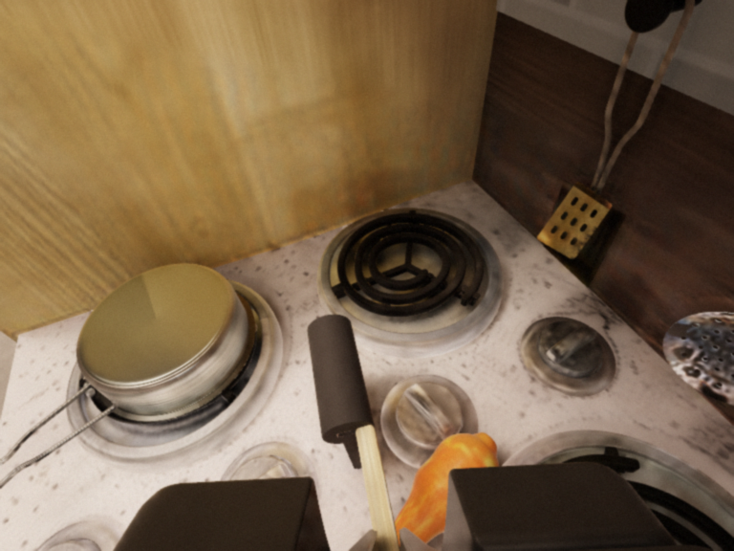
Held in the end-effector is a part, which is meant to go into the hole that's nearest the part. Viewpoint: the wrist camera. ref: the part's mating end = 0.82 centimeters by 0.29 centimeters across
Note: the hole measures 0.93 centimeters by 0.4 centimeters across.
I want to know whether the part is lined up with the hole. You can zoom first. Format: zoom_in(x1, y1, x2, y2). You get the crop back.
zoom_in(310, 410, 410, 510)
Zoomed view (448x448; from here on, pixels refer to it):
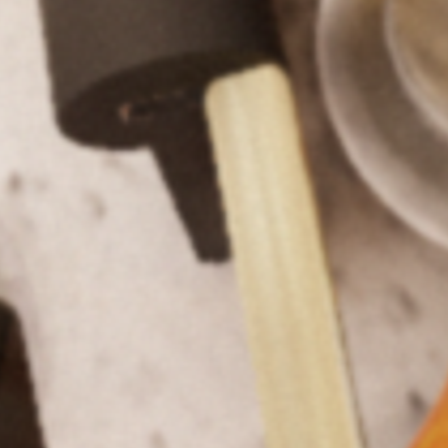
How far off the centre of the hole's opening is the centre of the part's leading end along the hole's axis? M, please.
0.0007 m
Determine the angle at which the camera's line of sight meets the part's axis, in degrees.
70°
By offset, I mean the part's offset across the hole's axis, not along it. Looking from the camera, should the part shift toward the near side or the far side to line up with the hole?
Far side
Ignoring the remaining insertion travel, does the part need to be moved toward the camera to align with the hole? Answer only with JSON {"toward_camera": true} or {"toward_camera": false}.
{"toward_camera": false}
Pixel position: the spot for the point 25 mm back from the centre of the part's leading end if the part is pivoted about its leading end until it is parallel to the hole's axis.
(306, 365)
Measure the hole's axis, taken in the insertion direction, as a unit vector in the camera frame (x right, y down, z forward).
[-0.21, -0.73, 0.65]
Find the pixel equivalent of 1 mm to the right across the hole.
10.5
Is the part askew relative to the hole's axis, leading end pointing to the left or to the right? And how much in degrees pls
Right, 1°
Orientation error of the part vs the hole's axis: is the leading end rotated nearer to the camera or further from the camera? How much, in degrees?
0°
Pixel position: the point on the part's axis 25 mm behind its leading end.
(301, 367)
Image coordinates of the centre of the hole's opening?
(174, 101)
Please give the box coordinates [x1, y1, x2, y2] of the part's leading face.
[202, 60, 289, 93]
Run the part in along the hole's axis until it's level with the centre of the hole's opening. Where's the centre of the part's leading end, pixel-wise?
(244, 70)
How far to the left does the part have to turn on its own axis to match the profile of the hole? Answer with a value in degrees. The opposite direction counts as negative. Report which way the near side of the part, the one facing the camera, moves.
-8
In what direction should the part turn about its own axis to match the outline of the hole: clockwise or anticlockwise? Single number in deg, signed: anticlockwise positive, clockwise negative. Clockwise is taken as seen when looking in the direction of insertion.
-8
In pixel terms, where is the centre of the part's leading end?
(245, 77)
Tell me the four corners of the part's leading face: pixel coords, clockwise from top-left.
(202, 83), (283, 60), (289, 71), (208, 93)
